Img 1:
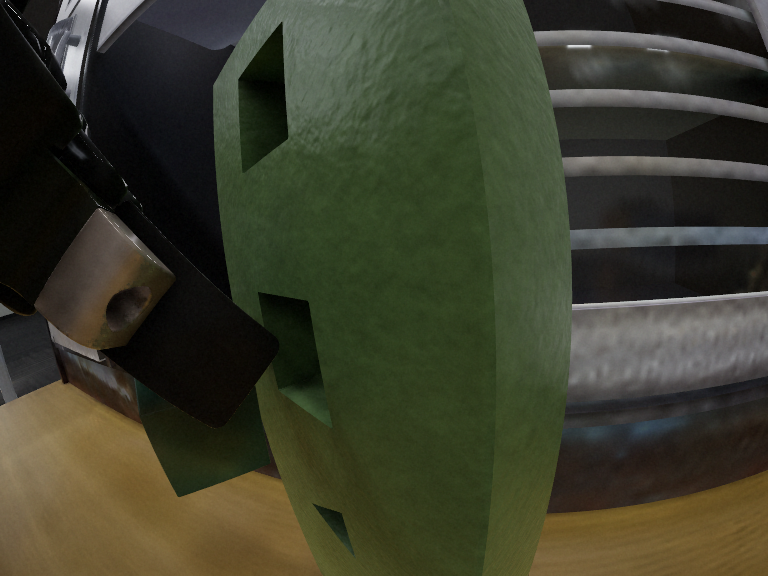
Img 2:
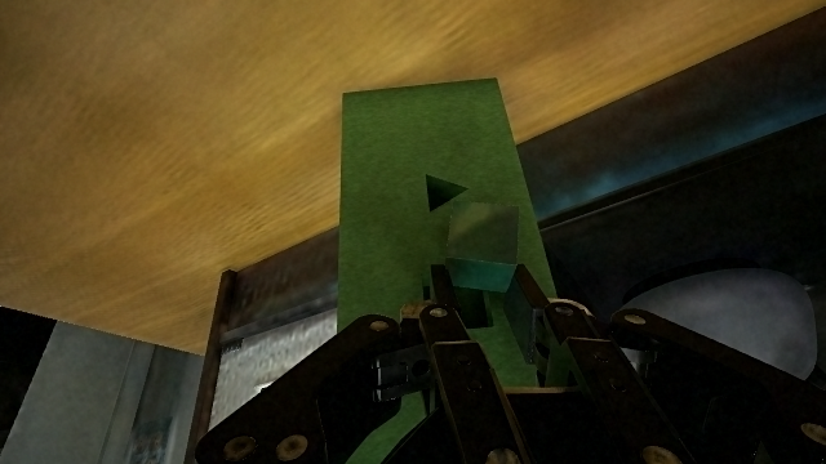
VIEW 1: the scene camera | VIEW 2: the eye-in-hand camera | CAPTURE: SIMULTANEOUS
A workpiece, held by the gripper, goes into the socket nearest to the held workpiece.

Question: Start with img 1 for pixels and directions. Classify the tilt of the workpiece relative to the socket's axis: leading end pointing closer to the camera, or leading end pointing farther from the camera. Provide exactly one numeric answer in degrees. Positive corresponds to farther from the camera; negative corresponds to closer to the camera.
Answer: 0.0
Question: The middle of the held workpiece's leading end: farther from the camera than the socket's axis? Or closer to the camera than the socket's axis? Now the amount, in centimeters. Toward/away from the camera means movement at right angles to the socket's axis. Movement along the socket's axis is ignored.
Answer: 1.4 cm farther
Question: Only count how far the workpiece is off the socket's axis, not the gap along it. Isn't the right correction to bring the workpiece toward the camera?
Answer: Yes
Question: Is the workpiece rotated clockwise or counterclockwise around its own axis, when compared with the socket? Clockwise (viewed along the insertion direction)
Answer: Clockwise
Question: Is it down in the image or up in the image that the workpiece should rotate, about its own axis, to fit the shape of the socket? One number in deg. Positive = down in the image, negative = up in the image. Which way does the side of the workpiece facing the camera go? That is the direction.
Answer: -13.4
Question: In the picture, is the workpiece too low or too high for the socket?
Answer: It's too low in the picture.
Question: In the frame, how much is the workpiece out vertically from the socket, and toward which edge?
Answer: 6 mm, toward the bottom edge
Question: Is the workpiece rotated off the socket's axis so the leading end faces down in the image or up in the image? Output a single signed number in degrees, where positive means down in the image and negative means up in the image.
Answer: 1.5
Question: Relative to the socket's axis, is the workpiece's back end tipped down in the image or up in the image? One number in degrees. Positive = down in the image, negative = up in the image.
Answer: -1.5
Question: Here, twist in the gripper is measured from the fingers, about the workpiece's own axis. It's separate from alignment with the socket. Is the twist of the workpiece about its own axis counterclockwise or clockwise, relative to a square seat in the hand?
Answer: Clockwise
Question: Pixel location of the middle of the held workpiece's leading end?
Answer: (243, 398)
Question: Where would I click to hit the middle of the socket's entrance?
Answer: (289, 355)
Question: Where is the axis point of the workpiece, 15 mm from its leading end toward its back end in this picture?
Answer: (188, 415)
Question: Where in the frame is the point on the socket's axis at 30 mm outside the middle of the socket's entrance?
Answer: (163, 395)
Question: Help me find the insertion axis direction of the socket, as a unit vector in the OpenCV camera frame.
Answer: [0.74, -0.20, 0.64]
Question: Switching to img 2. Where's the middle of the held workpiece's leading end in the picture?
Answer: (478, 261)
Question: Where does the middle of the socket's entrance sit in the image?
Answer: (456, 298)
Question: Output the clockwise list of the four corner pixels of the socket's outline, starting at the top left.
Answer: (421, 272), (483, 266), (494, 326), (426, 332)
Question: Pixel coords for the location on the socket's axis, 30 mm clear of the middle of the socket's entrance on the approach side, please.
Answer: (457, 266)
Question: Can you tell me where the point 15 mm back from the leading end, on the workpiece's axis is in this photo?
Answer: (481, 244)
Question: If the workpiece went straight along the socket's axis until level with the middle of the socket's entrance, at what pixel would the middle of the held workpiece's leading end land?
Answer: (476, 273)
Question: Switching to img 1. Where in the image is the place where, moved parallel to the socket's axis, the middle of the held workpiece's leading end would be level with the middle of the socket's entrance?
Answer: (281, 385)
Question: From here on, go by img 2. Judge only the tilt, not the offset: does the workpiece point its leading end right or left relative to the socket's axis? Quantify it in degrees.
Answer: 0.8 degrees left
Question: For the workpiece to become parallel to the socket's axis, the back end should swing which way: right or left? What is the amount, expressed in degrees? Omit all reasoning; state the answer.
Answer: 0.8 degrees left
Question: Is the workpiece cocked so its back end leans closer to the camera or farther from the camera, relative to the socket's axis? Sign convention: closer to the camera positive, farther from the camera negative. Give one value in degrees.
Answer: 1.2
